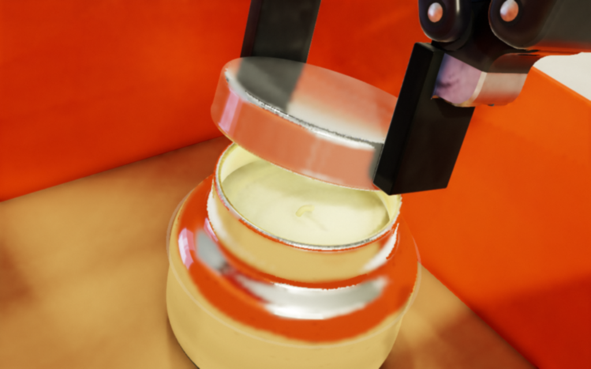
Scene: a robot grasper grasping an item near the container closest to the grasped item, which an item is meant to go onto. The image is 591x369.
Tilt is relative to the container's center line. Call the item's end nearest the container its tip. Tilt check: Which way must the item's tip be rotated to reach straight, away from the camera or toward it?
The tip must be rotated 15.4° away from the camera.

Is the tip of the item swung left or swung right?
It's swung left.

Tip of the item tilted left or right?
Left
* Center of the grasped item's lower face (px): x=316, y=139
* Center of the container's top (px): x=310, y=180
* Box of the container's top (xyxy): [213, 124, 403, 248]
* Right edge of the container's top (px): x=405, y=201
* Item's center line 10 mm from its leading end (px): x=327, y=107
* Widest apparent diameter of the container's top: 193 px
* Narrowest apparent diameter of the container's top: 118 px
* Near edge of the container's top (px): x=296, y=245
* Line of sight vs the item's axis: 71.0°
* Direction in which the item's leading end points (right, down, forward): [-0.29, 0.87, 0.39]
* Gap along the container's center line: 15.2 mm
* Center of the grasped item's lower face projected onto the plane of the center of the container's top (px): x=308, y=179
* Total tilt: 16.5°
